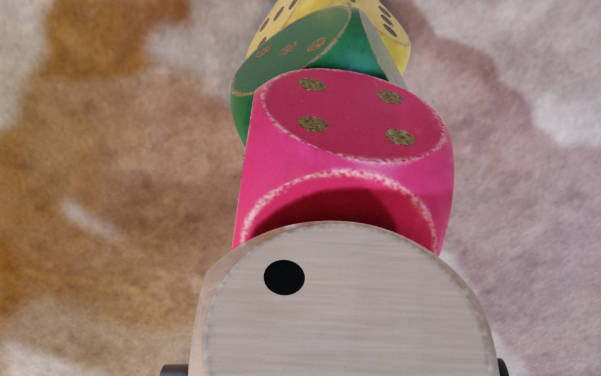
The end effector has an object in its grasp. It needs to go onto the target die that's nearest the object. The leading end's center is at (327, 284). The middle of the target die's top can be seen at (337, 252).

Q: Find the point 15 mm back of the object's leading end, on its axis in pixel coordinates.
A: (329, 347)
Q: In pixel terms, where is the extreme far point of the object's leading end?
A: (330, 336)
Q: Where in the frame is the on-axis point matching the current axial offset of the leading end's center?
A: (338, 284)
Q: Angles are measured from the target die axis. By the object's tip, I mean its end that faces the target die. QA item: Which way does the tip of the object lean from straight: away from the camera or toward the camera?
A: The tip leans 13° toward the camera.
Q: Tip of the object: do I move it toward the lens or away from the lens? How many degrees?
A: Away from the lens, 13°
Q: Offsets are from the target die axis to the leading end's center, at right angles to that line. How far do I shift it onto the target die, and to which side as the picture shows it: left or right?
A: 2 mm to the right
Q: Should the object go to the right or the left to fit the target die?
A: It should go to the right.
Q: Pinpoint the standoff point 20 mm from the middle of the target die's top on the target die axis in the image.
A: (340, 317)
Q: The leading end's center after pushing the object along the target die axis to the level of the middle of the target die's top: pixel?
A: (326, 252)
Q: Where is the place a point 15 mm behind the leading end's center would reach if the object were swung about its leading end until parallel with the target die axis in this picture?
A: (329, 338)
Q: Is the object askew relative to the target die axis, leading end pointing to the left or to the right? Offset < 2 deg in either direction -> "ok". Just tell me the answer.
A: ok
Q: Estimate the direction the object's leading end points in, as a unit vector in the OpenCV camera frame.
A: [0.01, -0.75, 0.66]
